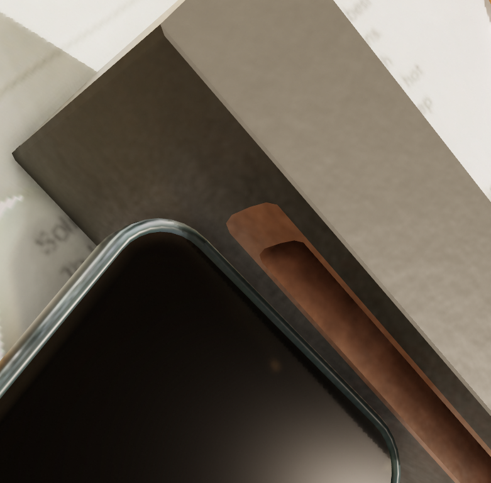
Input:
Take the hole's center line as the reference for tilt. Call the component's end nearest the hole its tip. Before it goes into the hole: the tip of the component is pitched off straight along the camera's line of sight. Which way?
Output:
Toward the lens

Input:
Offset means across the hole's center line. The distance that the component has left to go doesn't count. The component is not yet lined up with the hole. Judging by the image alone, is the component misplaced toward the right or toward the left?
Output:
Toward the left

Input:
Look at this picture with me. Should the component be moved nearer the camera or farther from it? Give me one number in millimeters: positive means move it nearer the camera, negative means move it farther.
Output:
-2 mm

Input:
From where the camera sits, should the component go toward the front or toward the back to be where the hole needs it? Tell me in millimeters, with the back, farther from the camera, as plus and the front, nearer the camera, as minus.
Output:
+2 mm
